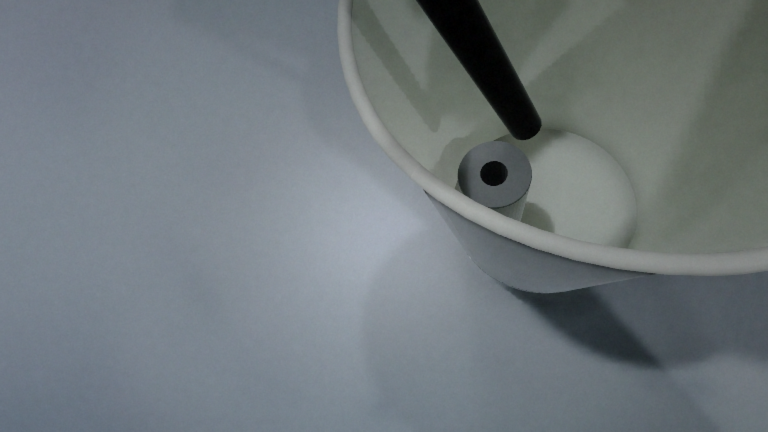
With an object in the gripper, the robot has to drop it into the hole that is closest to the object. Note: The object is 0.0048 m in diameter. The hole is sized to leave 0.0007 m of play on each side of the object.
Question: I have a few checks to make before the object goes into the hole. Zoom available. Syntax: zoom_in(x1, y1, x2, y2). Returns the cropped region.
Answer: zoom_in(360, 0, 680, 320)
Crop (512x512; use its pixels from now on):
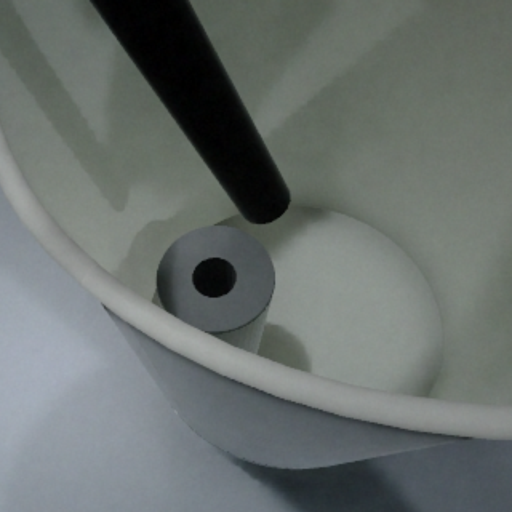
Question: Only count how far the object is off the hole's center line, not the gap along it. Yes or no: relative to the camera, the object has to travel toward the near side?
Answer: No
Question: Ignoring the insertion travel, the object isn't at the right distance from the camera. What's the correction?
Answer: Move it farther from the camera.
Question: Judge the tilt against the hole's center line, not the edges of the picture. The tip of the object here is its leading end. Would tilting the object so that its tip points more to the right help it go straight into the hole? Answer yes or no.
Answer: no
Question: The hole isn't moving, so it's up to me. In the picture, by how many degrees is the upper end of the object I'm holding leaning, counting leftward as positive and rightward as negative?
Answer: 19°
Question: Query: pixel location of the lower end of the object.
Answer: (264, 201)
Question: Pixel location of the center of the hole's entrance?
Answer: (214, 277)
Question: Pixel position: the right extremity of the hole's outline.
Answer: (236, 278)
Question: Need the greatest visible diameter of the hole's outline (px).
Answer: 45 px
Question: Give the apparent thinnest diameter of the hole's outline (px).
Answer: 40 px
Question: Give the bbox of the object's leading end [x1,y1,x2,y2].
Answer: [240, 178, 290, 224]
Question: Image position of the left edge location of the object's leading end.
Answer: (239, 204)
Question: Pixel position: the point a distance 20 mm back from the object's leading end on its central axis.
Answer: (190, 80)
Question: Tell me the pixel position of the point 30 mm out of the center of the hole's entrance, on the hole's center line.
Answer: (216, 164)
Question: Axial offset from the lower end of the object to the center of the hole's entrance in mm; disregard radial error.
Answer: 28.9 mm
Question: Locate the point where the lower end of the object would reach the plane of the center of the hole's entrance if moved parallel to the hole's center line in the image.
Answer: (247, 301)
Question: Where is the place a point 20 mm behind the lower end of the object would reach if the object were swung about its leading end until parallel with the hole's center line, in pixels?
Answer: (288, 58)
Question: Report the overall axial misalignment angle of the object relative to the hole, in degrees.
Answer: 19°
